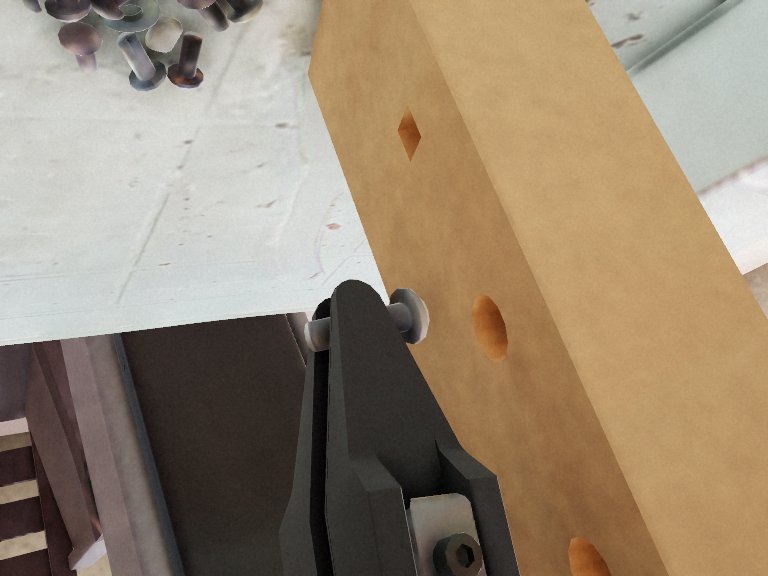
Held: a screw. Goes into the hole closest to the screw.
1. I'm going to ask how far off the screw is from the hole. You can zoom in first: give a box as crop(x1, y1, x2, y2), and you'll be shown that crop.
crop(260, 110, 560, 410)
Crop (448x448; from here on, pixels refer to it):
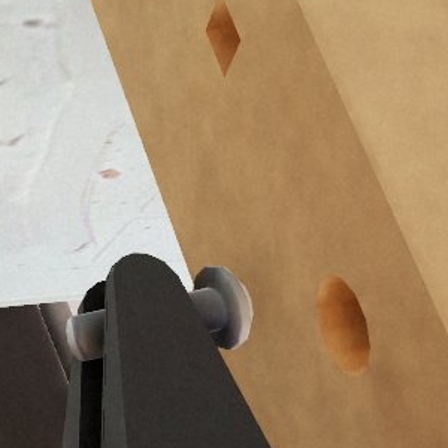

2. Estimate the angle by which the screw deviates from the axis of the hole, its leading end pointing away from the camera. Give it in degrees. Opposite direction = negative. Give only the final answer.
13

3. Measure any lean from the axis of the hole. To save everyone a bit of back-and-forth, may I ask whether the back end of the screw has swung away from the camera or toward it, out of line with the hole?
Toward
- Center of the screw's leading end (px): (235,304)
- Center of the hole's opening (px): (342,325)
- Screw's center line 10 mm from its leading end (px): (161,320)
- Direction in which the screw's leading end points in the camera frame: [0.82, -0.16, 0.55]
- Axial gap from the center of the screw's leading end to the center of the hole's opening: 12.5 mm
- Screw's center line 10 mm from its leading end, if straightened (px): (152,321)
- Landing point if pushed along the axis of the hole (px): (333,283)
